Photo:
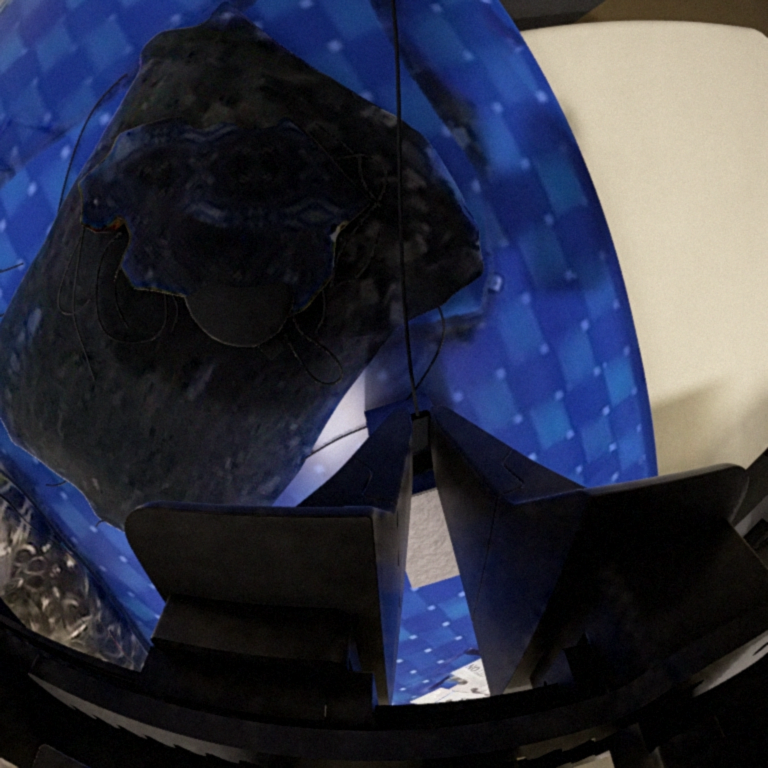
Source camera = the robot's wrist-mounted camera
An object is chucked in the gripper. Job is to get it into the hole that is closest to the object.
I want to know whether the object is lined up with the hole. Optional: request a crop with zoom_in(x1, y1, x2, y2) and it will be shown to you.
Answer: zoom_in(340, 340, 500, 500)
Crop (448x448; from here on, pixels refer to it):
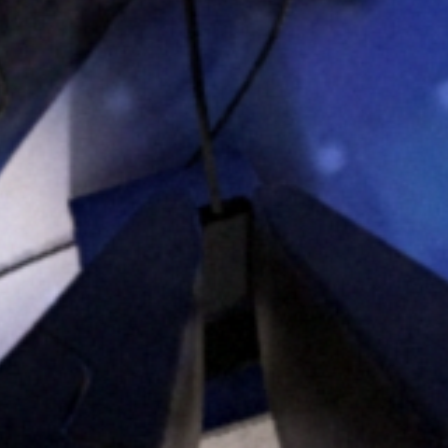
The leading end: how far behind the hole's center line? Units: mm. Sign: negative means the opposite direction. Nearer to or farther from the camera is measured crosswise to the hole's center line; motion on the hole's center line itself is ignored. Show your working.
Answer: Leading end at (225, 301), hole at (233, 339)
Gap along the axis ≈ 4.7 mm
Pushed straight in, it lands at (235, 337)
Its miss has a component of 1.3 px away from the viewer
Scale that way ≈ 5.36 px/mm
Offset = 1.3 / 5.36 = 0.2 mm
Final answer: 0.2
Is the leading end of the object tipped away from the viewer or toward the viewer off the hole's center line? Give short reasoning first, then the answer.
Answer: If it were straight, the object would be seen about 58° from end-on
It's seen about 55° from end-on
Its rear end leans 58 - 55 = 3° toward the viewer, so its leading end points away from the viewer
Final answer: Away
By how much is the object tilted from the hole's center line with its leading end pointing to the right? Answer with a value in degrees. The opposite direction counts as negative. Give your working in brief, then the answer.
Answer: Leading end at (225, 301)
30 mm back along its center line: (226, 23)
If it were straight, that would be at (151, 28)
The difference has a component of 72.7 px to the right
At about 11.09 px/mm, that's 72.7 / 11.09 = 6.6 mm
Its rear end leans asin(6.6 / 30) = 13° that way, so its leading end points to the left
Final answer: -13
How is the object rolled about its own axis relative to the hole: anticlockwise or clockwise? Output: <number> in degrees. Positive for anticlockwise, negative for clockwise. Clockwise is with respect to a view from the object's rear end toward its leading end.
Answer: 18
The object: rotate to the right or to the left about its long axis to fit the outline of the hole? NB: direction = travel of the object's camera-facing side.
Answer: Left
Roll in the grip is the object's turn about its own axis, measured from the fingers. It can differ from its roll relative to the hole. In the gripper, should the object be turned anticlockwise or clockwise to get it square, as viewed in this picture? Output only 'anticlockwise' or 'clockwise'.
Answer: clockwise
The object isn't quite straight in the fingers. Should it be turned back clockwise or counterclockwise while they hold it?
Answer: It should be turned back clockwise, 25 degrees.
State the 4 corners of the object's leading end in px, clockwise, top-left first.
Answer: (187, 303), (246, 284), (262, 299), (203, 319)
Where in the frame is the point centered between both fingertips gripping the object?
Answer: (211, 236)
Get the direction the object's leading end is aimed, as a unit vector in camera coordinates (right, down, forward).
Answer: [0.04, 0.90, 0.43]
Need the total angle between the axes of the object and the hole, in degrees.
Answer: 13 deg
